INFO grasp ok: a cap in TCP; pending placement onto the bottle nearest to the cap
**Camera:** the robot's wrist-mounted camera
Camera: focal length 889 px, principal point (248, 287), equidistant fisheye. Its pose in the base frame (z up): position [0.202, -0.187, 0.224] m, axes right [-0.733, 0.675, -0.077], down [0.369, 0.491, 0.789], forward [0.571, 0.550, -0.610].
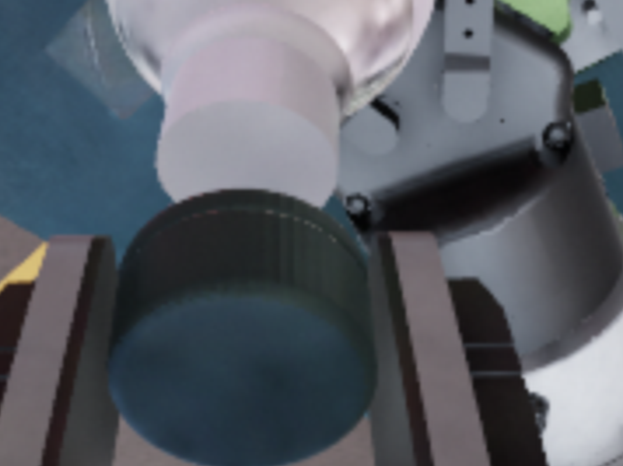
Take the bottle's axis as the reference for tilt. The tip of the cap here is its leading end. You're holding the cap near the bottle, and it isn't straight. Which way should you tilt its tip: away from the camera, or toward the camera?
toward
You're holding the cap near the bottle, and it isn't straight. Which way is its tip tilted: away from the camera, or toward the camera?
away
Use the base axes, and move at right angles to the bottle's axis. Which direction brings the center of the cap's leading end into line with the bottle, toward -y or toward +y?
+y
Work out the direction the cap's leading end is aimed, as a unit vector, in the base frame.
[0.20, 0.11, -0.97]
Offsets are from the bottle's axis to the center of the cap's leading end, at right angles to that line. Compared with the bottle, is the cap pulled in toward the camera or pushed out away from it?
Pulled in
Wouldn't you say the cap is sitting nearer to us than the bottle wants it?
Yes
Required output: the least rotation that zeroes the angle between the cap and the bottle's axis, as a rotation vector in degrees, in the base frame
[-7, 11, 0]
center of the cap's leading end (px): (243, 290)
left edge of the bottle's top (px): (155, 161)
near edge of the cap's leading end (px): (253, 185)
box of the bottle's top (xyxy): [156, 100, 336, 231]
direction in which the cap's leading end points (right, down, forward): [0.01, -0.64, 0.77]
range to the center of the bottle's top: 13.1 cm
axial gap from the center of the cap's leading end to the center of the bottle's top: 25.0 mm
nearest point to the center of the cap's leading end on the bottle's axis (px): (230, 307)
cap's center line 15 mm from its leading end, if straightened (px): (233, 393)
